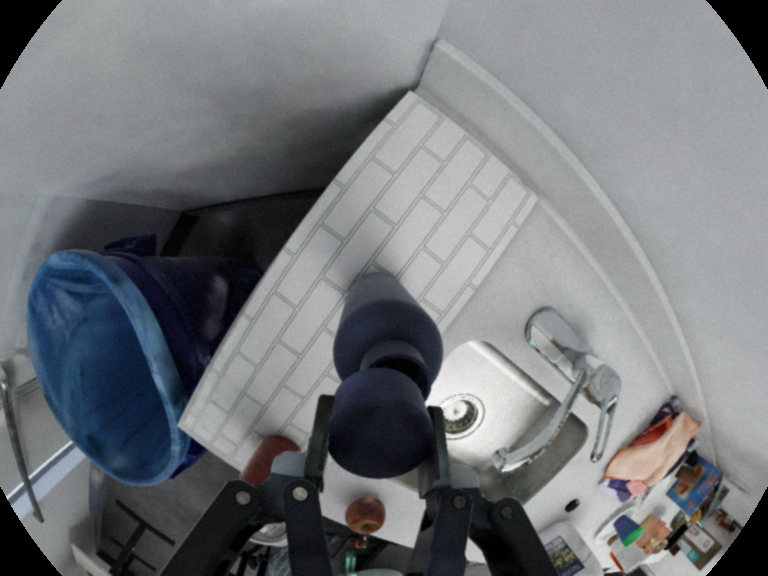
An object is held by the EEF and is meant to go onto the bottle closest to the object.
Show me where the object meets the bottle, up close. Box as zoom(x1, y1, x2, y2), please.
zoom(290, 330, 480, 520)
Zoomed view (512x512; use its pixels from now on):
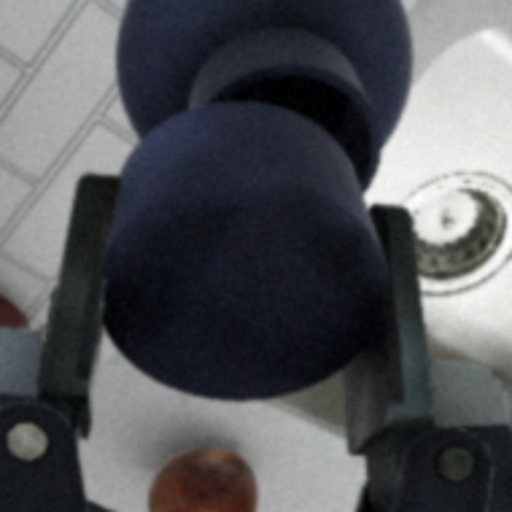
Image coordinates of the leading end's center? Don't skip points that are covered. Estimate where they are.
(237, 208)
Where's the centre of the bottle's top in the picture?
(286, 154)
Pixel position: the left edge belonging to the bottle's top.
(189, 169)
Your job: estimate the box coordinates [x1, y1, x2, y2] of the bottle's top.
[189, 65, 382, 235]
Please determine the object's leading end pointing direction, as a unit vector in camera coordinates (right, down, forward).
[-0.05, -0.17, 0.98]
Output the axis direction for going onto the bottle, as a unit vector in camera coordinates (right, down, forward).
[-0.07, -0.15, 0.99]
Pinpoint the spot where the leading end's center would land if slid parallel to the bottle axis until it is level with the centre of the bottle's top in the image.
(233, 171)
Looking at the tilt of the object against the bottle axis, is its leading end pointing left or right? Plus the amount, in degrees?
right, 1°
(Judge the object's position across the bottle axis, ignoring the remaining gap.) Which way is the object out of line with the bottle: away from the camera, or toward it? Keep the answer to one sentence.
It is out of line away from the camera.
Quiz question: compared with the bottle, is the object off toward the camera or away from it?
Away from it
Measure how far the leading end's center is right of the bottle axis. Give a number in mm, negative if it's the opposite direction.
-10.3
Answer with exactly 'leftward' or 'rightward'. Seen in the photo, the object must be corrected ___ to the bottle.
rightward
